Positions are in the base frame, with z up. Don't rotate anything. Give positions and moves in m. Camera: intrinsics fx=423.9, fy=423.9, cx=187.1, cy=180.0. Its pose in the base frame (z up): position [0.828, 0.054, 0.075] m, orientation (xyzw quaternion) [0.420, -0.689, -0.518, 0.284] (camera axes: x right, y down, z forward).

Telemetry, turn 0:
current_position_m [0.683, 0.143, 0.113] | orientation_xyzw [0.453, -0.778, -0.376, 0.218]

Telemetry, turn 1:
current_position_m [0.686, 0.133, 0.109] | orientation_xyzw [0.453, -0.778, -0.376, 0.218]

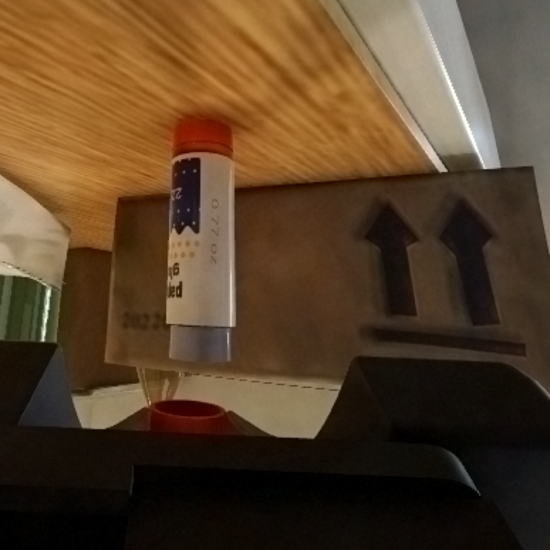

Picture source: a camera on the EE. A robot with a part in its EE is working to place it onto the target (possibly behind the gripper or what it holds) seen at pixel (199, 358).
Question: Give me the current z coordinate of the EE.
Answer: 0.109 m
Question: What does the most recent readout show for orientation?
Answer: [0.453, -0.778, -0.376, 0.218]
